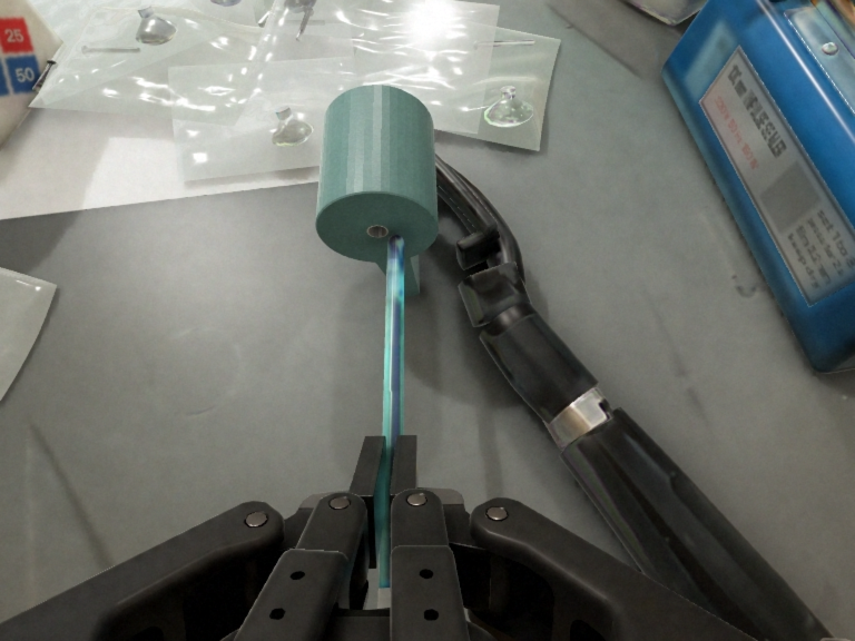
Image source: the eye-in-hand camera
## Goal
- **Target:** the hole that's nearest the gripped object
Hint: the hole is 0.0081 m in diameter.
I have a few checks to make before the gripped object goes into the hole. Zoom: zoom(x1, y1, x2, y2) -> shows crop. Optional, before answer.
zoom(330, 180, 450, 300)
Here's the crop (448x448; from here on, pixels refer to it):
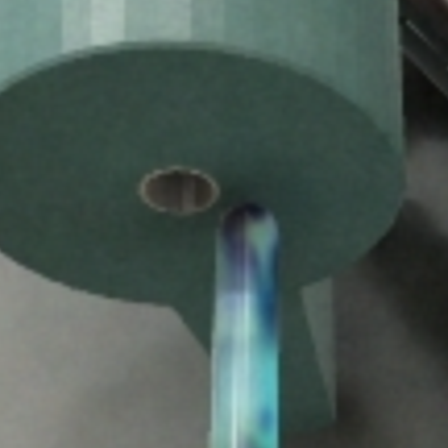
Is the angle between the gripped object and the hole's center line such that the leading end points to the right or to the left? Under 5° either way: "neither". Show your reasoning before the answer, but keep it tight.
Leading end at (247, 218)
20 mm back along its center line: (245, 360)
If it were straight, that would be at (248, 370)
The difference has a component of 2.9 px to the left
At about 9.08 px/mm, that's 2.9 / 9.08 = 0.3 mm
Its tail end leans asin(0.3 / 20) = 1° that way, so its leading end points to the right
=> neither
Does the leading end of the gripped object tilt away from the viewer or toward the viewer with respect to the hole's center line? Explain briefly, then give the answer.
Leading end at (247, 218)
20 mm back along its center line: (245, 360)
If it were straight, that would be at (248, 370)
The difference has a component of 9.5 px toward the viewer
At about 4.44 px/mm, that's 9.5 / 4.44 = 2.1 mm
Its tail end leans asin(2.1 / 20) = 6° that way, so its leading end points away from the viewer
=> Away
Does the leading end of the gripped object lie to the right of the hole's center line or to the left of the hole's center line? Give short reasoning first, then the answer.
Leading end at (247, 218), hole at (179, 191)
Gap along the axis ≈ 3.1 mm
Pushed straight in, it lands at (247, 196)
Its miss has a component of 68.5 px to the right
Scale that way ≈ 8.67 px/mm
Offset = 68.5 / 8.67 = 7.9 mm
=> Right
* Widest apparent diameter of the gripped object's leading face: 60 px
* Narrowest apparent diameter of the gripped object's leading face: 38 px
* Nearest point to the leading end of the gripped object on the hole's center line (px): (178, 213)
